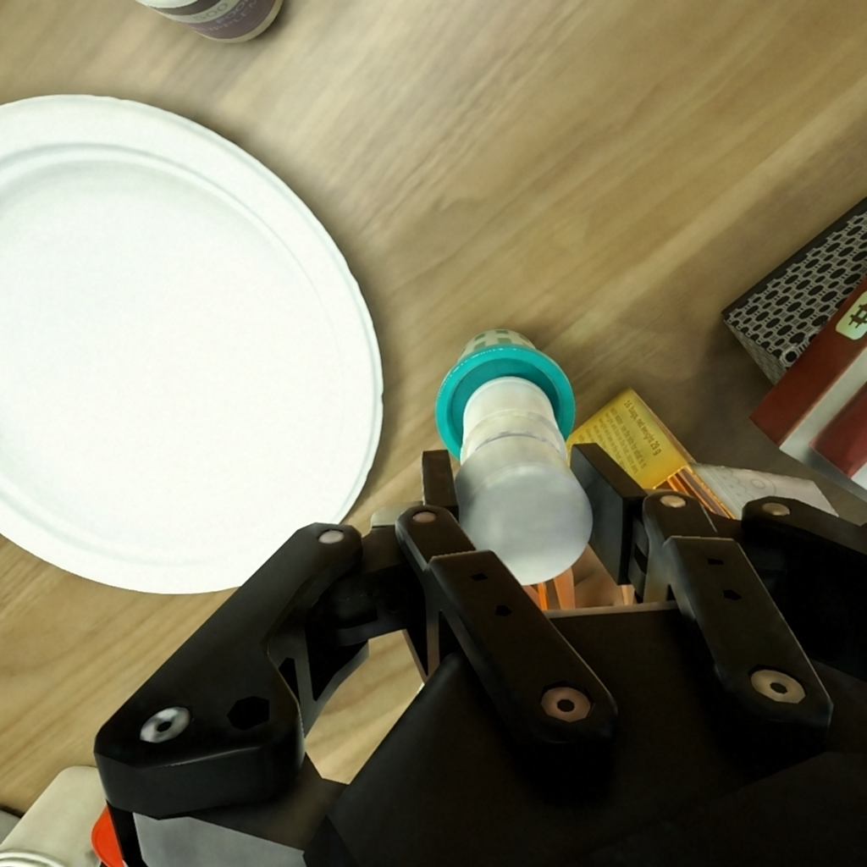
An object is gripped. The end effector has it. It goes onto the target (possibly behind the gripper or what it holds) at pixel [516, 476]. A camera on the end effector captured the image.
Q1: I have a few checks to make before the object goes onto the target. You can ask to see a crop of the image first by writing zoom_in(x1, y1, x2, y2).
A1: zoom_in(420, 370, 640, 590)
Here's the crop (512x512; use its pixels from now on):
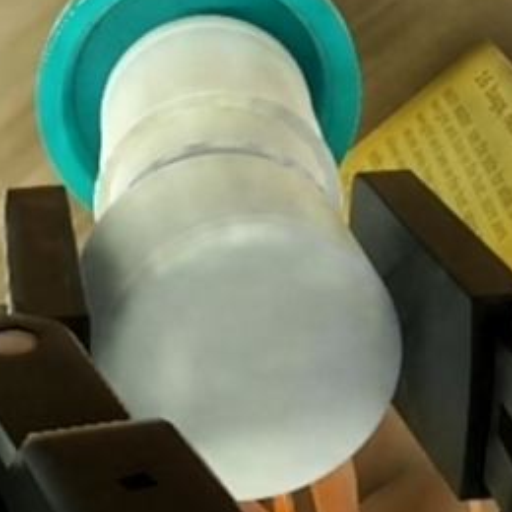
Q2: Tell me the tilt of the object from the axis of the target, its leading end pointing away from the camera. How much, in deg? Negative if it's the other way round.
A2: 1
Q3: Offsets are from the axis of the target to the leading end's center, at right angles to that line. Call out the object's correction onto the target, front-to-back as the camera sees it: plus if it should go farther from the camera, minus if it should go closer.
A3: +5 mm
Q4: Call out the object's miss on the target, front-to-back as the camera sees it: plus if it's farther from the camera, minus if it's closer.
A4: -5 mm
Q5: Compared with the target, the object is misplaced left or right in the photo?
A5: Left
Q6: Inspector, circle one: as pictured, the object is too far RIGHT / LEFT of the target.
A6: Left
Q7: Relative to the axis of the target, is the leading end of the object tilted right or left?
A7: left
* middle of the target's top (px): (223, 247)
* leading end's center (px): (215, 285)
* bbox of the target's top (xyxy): [107, 140, 340, 348]
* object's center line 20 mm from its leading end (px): (252, 371)
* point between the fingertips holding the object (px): (206, 251)
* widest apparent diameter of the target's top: 233 px
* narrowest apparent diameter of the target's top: 207 px
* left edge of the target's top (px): (108, 264)
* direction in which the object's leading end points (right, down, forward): [-0.07, -0.35, 0.93]
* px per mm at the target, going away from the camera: 7.0
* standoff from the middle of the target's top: 19 mm
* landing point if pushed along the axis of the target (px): (205, 216)
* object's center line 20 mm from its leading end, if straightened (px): (228, 377)
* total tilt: 7°
